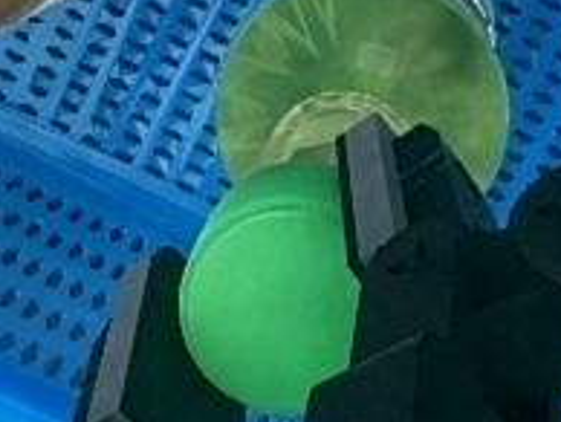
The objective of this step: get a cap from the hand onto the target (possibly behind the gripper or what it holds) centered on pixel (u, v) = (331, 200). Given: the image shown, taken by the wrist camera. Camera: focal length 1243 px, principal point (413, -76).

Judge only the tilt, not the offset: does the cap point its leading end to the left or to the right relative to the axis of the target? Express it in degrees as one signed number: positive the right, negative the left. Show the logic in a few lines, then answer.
Leading end at (305, 263)
10 mm back along its center line: (295, 288)
If it were straight, that would be at (296, 289)
The difference has a component of 0.6 px to the left
At about 7.28 px/mm, that's 0.6 / 7.28 = 0.1 mm
Its tail end leans asin(0.1 / 10) = 1° that way, so its leading end points to the right
Answer: 1

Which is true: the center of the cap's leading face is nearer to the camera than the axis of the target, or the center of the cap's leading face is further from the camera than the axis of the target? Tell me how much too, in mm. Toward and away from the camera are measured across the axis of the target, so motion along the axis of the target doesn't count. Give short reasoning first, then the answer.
Leading end at (305, 263), target at (331, 200)
Gap along the axis ≈ 38.2 mm
Pushed straight on, it lands at (333, 184)
Its miss has a component of 15.1 px nearer to the camera
Scale that way ≈ 5.52 px/mm
Offset = 15.1 / 5.52 = 2.7 mm
Answer: Nearer, 2.7 mm
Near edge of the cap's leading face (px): (339, 165)
